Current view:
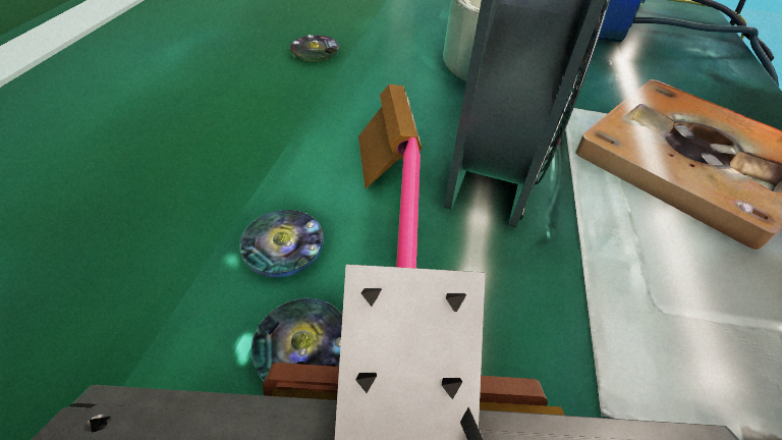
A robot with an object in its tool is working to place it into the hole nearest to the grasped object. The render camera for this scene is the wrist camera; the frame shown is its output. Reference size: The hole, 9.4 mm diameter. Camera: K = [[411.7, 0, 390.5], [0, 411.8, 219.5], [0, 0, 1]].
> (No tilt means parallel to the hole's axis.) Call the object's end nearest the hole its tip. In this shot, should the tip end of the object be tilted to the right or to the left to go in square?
It should be tilted to the left.
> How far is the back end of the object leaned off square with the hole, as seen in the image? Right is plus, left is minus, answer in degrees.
-12°
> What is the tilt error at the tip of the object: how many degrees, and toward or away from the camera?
4° toward the camera
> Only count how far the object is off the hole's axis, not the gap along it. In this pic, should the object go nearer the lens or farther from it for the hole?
Farther
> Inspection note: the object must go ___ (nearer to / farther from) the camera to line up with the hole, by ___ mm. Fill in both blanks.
Farther from, 4.8 mm
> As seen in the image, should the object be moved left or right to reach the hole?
Left
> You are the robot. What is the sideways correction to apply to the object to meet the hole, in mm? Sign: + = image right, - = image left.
-4.2 mm
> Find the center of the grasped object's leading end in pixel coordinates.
(412, 140)
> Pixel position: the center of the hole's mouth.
(406, 147)
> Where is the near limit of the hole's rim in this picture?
(404, 141)
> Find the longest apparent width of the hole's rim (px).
17 px
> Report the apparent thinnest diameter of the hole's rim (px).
14 px
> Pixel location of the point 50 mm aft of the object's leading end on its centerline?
(408, 219)
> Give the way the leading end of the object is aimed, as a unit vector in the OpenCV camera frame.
[0.07, -0.82, 0.57]
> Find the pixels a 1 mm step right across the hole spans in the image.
1.9
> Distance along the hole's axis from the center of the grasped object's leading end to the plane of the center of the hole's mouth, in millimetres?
1.0 mm
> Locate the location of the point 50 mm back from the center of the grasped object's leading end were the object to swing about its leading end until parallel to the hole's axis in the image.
(431, 210)
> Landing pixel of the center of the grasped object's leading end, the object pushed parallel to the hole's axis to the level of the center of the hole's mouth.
(412, 138)
